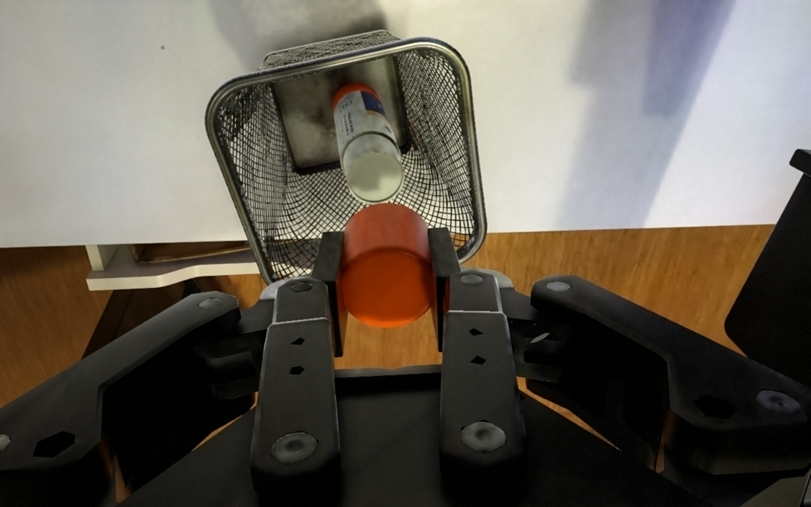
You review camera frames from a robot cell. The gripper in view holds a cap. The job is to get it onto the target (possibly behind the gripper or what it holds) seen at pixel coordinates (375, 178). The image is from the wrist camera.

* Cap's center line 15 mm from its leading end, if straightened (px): (393, 268)
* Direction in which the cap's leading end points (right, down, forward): [-0.05, -0.53, 0.84]
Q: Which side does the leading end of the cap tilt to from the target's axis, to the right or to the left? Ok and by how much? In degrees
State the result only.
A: 5.9° right
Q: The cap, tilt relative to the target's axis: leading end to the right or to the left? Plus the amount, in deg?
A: 5.9° right
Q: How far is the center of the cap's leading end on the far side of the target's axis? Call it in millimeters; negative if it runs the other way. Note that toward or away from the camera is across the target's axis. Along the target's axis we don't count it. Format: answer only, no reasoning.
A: -8.2
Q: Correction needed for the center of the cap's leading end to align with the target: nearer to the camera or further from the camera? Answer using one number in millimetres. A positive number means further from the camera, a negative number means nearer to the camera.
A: 8.2
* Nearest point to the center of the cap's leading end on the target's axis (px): (397, 262)
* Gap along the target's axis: 64.9 mm
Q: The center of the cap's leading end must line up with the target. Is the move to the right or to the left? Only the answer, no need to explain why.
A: Right
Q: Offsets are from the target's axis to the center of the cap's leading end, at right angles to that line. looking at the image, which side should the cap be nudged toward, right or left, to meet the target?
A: right
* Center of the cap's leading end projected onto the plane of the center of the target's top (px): (366, 161)
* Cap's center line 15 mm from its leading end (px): (387, 269)
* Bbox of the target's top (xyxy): [346, 150, 404, 204]
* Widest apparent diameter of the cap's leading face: 89 px
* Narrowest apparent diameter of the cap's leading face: 76 px
